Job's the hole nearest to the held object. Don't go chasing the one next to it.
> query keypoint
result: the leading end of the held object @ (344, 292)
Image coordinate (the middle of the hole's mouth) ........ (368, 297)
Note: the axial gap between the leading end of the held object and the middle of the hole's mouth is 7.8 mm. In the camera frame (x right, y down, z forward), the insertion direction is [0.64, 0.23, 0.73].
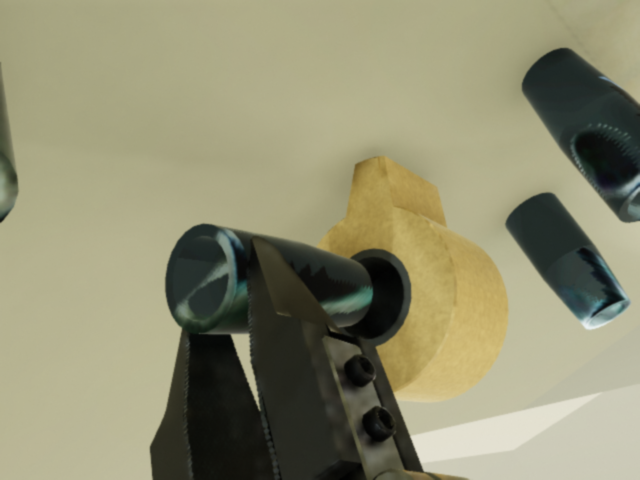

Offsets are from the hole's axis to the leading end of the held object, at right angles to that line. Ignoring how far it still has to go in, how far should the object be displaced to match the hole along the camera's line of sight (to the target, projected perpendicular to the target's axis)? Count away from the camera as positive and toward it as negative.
-2.4 mm

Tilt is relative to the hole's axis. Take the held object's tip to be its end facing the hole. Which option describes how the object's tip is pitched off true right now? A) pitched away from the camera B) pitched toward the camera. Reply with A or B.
A

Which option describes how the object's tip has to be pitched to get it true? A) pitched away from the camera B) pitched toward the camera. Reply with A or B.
B

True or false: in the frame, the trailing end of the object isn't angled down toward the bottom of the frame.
False

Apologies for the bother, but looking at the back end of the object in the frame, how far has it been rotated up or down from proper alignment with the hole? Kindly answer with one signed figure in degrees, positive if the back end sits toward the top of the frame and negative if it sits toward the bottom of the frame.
-6°

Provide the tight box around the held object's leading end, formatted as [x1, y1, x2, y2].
[318, 258, 373, 327]

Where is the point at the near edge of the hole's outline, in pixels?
(402, 307)

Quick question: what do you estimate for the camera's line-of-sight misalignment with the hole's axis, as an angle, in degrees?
37°

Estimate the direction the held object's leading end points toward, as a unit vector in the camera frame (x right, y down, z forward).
[0.63, 0.12, 0.77]

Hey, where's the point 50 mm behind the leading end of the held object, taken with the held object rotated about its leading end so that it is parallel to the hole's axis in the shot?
(206, 253)

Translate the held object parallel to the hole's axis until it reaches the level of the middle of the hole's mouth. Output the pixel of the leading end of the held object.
(361, 297)

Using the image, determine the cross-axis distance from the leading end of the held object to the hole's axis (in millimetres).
2.5 mm
